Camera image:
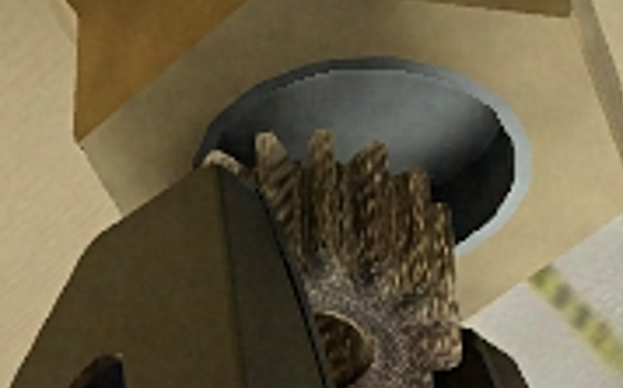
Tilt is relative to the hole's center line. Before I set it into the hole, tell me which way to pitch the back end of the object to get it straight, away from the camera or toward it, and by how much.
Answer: Away from the camera by 5°
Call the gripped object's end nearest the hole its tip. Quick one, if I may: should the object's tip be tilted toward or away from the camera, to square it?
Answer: Toward
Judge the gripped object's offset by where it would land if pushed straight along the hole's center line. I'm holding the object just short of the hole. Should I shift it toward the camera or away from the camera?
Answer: I should shift it toward the camera.
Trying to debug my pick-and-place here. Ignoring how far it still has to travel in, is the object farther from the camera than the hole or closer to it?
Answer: Farther
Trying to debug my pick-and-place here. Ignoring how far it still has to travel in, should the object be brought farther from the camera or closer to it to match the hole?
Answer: Closer
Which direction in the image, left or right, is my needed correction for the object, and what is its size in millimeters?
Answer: Right, 4.4 mm
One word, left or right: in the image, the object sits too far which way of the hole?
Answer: left
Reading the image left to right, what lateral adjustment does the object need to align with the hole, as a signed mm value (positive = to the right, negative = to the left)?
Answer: +4.4 mm
